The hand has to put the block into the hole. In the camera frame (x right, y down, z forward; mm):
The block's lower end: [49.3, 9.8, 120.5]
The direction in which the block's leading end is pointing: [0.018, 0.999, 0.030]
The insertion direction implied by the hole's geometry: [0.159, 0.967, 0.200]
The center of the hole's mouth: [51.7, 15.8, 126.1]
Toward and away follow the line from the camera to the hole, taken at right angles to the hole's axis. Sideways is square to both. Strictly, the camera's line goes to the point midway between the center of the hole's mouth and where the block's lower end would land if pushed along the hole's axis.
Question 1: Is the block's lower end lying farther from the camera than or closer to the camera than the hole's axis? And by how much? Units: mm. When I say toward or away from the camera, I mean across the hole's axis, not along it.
closer, 4.5 mm
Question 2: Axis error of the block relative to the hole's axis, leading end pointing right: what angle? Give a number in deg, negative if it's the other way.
-4
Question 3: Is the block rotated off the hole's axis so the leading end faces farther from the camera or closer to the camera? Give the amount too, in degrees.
closer, 12°
